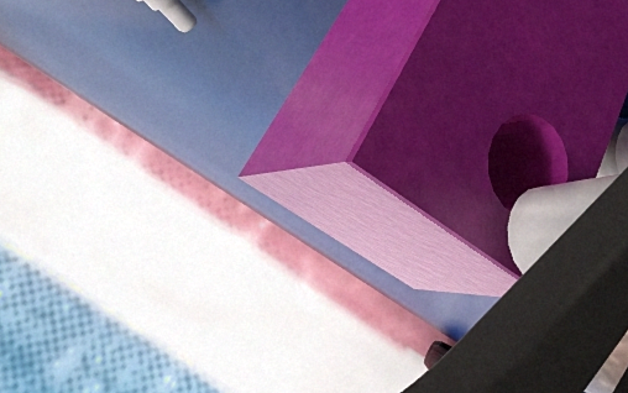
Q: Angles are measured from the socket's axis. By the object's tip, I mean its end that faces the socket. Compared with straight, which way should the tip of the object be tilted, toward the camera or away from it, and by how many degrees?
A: Away from the camera, 3°
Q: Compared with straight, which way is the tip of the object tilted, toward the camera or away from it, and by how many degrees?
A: Toward the camera, 3°
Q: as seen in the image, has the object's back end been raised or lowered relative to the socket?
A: it's been raised.
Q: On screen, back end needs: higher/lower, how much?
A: Lower, 4°
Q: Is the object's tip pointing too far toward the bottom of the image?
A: Yes
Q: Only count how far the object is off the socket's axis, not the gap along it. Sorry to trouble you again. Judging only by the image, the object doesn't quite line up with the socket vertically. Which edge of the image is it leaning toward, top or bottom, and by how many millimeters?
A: Bottom, 8.5 mm
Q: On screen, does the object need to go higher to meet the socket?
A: Yes
